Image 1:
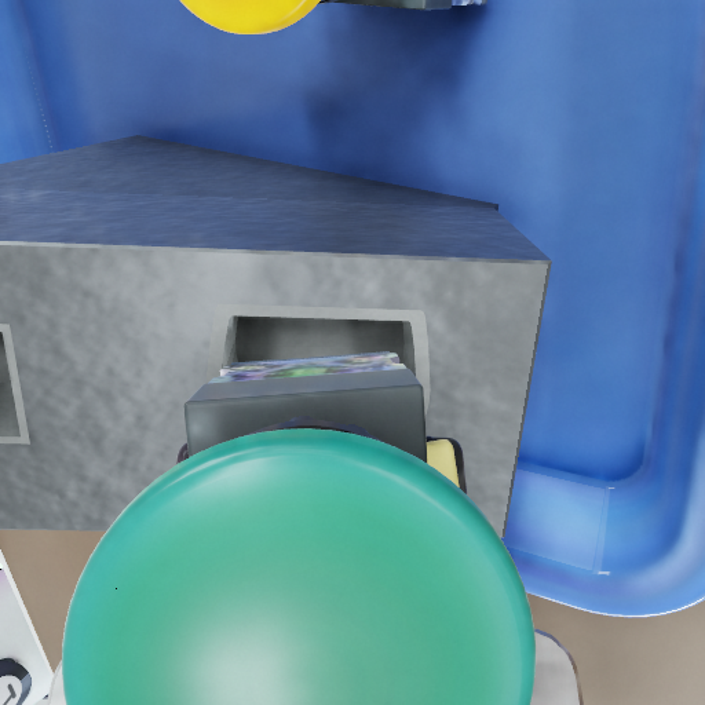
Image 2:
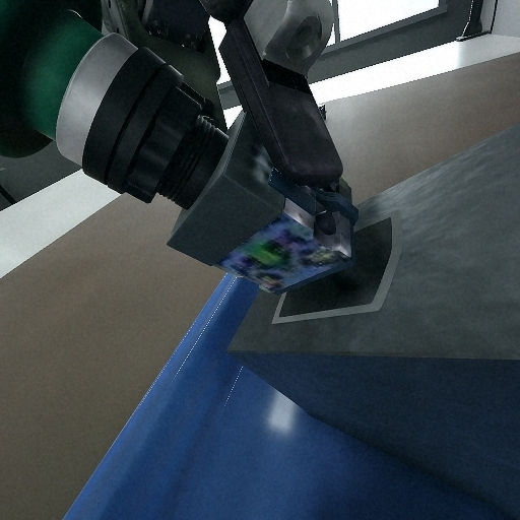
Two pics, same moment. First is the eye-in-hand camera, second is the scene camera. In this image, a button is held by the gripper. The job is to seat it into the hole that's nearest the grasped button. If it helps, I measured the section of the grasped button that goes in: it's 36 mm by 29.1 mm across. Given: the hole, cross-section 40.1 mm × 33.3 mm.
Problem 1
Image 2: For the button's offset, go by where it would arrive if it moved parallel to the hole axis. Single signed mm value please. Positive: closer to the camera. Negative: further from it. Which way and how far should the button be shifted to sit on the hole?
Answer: 1

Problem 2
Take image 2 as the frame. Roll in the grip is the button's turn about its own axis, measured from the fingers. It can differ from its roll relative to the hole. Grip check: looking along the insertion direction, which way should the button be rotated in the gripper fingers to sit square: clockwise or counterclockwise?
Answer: Clockwise

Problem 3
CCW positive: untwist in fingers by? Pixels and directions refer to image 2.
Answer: -4°

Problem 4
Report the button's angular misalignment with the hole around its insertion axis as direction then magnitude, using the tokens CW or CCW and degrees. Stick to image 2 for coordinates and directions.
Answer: CCW 6

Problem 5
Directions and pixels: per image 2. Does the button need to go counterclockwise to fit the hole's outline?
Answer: No

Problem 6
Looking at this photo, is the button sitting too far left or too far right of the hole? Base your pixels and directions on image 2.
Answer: It's sitting too far right.

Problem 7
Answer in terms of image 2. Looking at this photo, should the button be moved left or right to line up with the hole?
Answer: It should be moved left.

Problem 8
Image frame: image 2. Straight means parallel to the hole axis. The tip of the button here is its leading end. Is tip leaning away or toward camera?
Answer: away

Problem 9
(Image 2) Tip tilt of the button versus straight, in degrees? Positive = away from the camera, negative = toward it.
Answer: +12°

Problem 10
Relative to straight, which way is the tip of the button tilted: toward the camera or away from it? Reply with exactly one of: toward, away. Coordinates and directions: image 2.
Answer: away

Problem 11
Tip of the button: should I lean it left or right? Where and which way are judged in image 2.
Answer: Left.
